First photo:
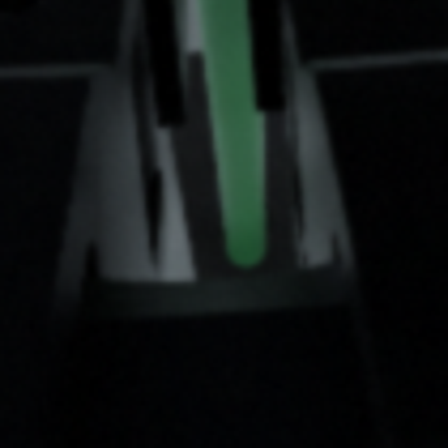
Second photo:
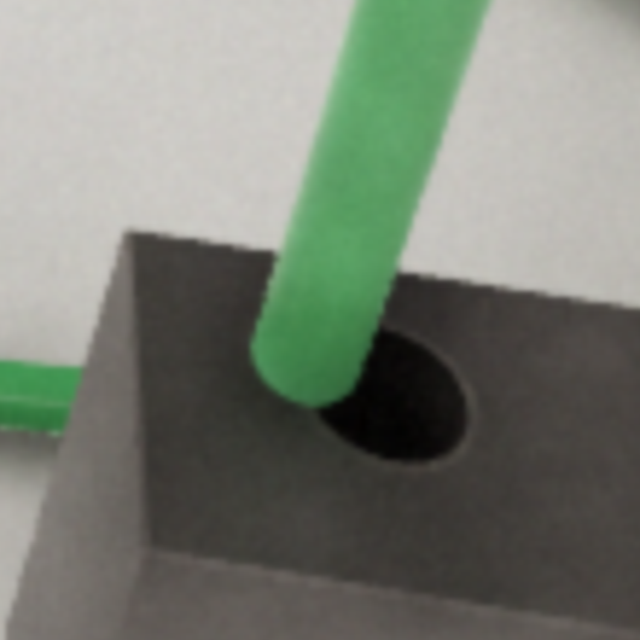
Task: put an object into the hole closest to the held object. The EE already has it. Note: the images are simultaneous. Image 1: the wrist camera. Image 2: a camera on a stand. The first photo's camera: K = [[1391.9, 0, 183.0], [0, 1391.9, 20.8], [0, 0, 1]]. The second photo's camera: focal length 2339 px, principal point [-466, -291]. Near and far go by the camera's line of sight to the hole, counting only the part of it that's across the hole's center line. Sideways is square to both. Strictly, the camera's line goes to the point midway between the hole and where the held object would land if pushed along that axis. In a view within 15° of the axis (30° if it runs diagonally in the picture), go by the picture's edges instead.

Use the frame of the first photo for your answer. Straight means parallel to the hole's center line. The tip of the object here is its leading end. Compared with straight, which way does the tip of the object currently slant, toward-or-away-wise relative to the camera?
Away from the camera
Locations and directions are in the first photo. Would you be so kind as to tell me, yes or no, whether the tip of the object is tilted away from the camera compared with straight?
Yes
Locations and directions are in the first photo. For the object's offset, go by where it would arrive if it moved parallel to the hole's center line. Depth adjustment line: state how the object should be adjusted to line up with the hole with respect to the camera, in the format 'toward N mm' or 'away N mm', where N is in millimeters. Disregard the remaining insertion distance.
away 6 mm
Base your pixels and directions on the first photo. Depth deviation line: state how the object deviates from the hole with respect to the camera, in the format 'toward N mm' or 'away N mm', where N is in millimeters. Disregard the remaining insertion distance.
toward 6 mm
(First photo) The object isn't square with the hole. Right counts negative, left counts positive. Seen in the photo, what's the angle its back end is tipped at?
-5.6°
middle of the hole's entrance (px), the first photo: [245, 222]
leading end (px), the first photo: [245, 248]
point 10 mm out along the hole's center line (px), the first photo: [237, 206]
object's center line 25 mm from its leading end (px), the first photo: [243, 214]
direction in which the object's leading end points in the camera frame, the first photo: [0.06, 0.40, 0.91]
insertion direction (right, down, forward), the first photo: [0.19, 0.45, 0.87]
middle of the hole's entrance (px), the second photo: [385, 392]
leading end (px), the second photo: [305, 357]
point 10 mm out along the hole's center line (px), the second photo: [423, 302]
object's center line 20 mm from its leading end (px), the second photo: [358, 194]
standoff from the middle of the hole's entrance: 1 mm
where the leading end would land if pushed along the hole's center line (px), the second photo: [300, 370]
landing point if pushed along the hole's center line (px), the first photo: [247, 250]
